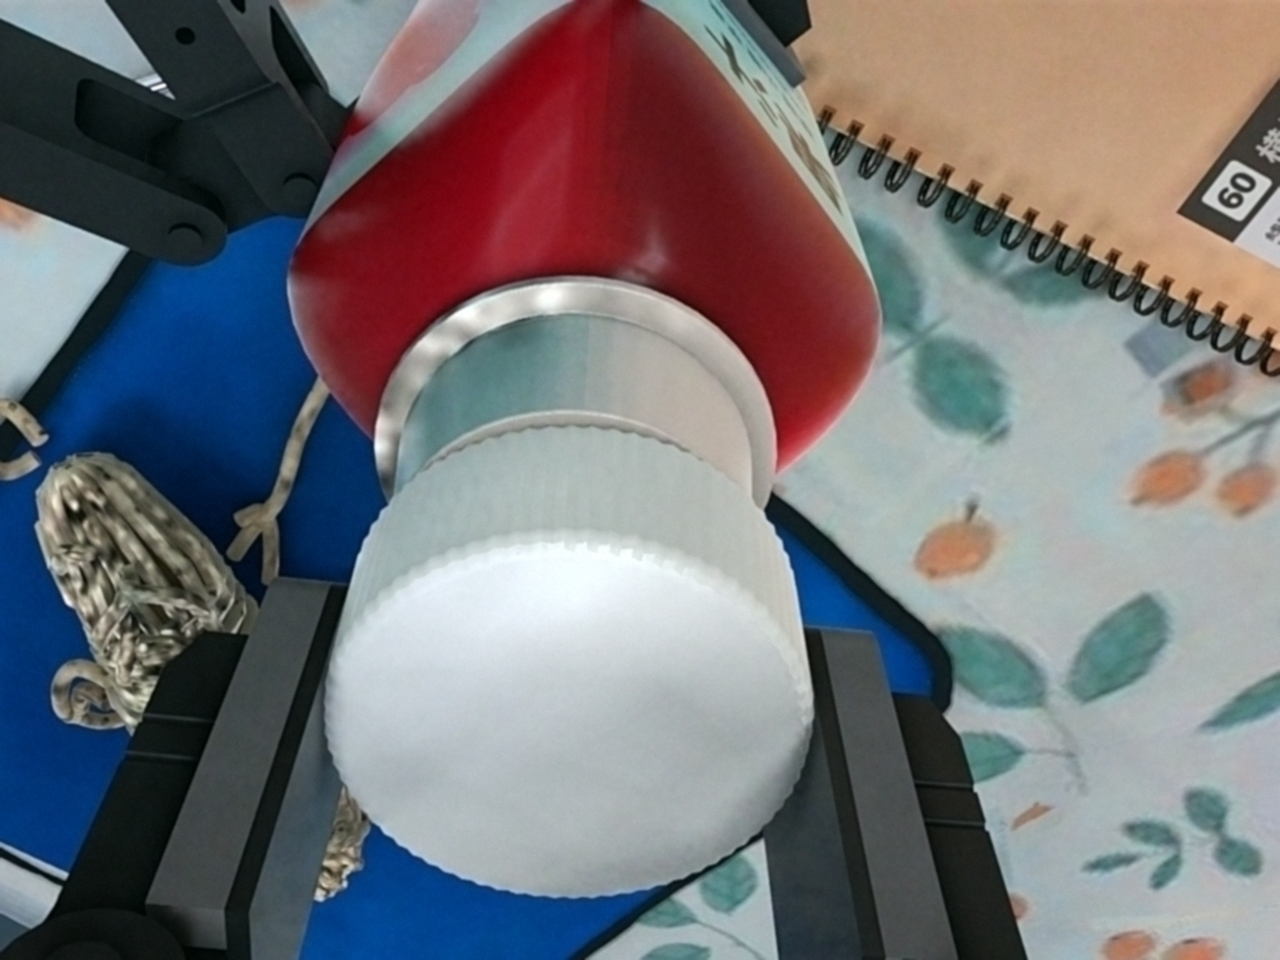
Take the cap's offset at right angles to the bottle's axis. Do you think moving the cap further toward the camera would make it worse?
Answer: No
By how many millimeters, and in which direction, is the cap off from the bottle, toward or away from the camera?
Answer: 5 mm away from the camera
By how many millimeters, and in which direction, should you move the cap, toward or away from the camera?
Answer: 5 mm toward the camera
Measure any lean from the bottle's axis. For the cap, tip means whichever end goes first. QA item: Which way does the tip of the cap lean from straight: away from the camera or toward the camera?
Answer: The tip leans 2° away from the camera.
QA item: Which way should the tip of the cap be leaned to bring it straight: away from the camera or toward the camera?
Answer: The tip should be leaned 2° toward the camera.
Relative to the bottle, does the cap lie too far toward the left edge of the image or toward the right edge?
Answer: It lies too far toward the right edge.
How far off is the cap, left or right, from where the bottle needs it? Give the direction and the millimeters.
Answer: 1 mm right
